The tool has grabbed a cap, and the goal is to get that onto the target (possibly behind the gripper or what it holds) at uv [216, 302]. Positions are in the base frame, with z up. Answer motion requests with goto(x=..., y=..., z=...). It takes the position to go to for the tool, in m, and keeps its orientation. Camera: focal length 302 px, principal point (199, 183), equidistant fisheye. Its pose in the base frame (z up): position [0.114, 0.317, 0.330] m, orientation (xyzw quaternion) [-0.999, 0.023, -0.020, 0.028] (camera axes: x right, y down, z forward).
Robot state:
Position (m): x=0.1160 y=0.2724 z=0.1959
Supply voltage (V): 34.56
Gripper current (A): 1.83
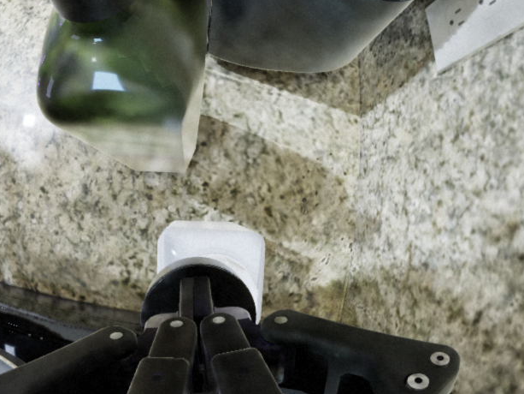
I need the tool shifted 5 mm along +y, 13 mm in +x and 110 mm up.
goto(x=0.1290, y=0.2774, z=0.3059)
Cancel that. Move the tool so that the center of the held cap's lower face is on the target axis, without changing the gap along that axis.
goto(x=0.1271, y=0.2704, z=0.1959)
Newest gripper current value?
1.83 A
